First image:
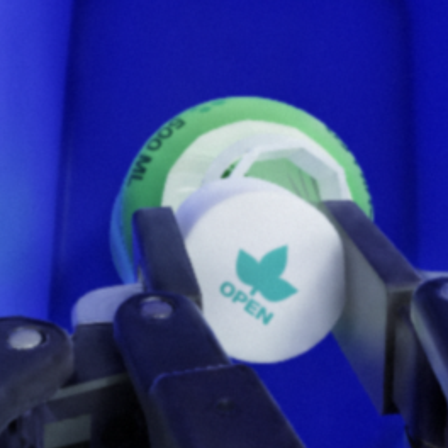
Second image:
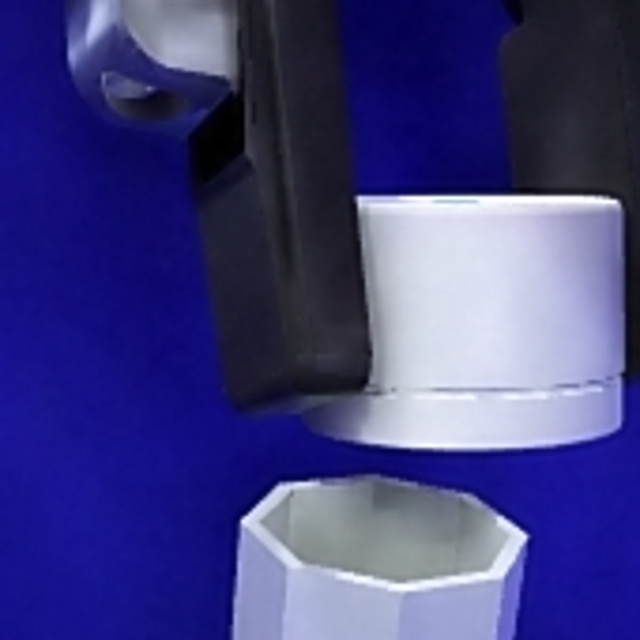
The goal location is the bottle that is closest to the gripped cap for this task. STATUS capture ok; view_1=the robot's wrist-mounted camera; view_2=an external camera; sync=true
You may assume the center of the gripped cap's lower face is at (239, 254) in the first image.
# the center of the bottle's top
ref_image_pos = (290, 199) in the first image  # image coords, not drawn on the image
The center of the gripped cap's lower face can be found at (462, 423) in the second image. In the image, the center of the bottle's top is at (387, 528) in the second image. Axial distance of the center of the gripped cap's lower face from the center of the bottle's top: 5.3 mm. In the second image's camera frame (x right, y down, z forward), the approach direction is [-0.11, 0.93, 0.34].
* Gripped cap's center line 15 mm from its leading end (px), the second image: (462, 262)
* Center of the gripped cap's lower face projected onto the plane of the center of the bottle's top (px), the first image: (235, 254)
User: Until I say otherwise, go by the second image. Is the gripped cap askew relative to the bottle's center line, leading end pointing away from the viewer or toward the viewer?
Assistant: Toward
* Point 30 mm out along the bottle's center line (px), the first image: (328, 184)
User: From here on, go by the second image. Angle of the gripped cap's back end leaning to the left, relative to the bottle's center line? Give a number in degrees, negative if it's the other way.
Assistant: 7
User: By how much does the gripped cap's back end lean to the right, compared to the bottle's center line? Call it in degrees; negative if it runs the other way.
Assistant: -7
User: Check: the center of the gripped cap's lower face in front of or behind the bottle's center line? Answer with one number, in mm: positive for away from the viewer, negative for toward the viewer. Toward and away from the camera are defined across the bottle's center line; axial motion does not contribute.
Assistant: 14.6
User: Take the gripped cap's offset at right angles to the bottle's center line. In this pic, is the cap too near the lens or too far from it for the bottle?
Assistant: Too far
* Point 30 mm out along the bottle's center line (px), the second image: (424, 185)
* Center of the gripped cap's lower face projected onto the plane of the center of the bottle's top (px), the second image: (455, 475)
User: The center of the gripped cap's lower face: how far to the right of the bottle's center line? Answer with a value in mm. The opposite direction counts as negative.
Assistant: 5.6
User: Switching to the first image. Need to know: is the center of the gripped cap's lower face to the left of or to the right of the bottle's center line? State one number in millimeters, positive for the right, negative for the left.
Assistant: -11.2
